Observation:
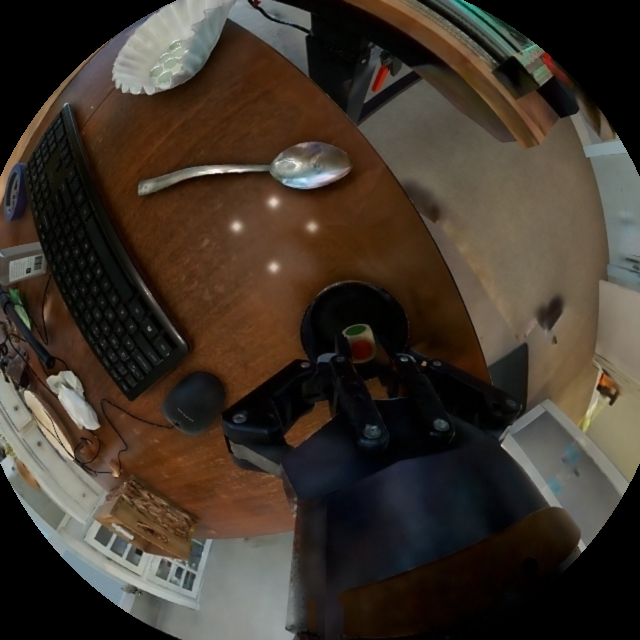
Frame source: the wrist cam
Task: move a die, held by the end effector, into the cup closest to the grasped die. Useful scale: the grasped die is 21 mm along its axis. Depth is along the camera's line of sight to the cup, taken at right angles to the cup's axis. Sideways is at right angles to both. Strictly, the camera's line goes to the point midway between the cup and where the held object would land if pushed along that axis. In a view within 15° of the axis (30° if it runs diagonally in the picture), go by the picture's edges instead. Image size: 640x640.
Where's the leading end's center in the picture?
[356, 337]
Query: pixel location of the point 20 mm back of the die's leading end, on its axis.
[360, 349]
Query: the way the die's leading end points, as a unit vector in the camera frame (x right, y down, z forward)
[0.01, -0.34, 0.94]
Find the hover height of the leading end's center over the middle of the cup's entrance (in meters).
0.0018 m
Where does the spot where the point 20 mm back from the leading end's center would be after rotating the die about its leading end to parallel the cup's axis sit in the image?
[361, 348]
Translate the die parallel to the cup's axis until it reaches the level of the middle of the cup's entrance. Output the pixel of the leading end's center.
[356, 336]
